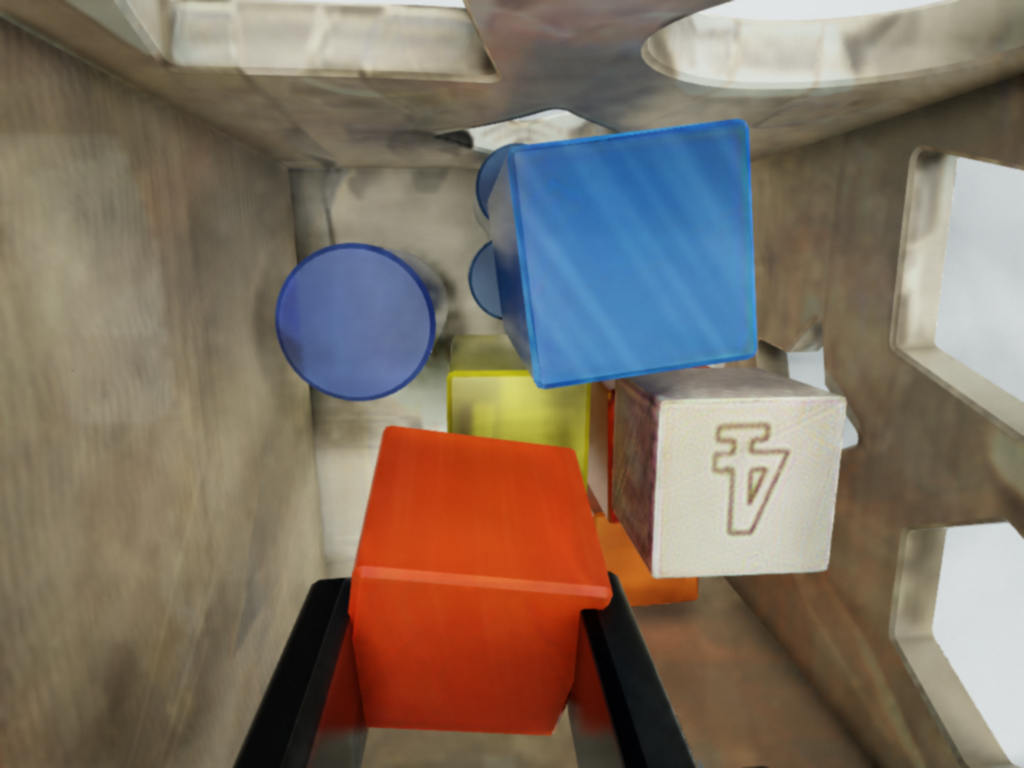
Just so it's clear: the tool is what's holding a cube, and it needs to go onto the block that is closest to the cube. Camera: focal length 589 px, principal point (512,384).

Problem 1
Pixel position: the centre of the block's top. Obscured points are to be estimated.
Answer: (519,441)

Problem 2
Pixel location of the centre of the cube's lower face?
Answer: (467,507)

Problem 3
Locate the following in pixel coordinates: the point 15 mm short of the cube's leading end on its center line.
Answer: (467,582)

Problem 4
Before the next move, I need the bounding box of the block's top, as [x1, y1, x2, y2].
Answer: [445, 370, 593, 511]

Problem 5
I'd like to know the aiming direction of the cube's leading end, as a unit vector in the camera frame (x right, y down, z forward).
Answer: [-0.07, -0.50, 0.86]

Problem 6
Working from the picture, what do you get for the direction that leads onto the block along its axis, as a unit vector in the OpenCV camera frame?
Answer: [-0.08, -0.21, 0.97]

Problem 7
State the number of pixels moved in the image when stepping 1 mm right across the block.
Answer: 5.1

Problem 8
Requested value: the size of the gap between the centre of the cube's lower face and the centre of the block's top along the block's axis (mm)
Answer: 23 mm

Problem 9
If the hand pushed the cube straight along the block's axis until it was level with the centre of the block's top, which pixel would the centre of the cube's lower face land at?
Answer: (466,459)

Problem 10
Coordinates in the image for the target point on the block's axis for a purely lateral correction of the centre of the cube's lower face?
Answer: (532,485)

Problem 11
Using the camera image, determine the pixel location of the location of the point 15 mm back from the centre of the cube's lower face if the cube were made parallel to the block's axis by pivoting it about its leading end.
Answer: (467,553)

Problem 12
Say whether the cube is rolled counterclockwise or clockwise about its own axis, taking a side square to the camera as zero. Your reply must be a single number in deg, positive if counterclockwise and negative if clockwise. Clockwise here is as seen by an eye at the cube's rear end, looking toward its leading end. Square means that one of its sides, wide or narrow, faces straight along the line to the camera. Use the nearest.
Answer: -10

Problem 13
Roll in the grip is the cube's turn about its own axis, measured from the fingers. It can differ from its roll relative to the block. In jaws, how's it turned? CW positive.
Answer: +10°

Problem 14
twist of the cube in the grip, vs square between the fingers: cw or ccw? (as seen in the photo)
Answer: cw

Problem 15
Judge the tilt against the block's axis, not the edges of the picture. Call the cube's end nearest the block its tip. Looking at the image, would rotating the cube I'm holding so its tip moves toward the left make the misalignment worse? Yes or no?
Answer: No

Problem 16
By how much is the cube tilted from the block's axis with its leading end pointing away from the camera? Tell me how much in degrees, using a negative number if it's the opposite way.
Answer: -18

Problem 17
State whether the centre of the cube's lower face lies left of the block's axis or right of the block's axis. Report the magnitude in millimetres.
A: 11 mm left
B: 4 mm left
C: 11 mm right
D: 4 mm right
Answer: A

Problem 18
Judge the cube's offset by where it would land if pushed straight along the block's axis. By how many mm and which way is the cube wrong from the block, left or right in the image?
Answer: 11 mm left

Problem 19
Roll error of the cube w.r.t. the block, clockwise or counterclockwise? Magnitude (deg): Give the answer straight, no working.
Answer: clockwise, 10°

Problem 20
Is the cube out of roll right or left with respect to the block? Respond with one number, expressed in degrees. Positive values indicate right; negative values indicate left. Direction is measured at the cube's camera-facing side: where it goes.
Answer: 10

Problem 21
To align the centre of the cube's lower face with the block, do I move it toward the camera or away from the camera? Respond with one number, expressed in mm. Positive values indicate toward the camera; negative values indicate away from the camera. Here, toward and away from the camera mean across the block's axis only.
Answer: 2

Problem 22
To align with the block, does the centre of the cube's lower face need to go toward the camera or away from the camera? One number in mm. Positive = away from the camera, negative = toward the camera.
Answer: -2

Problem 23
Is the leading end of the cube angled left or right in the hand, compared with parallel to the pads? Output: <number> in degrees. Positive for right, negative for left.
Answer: 0
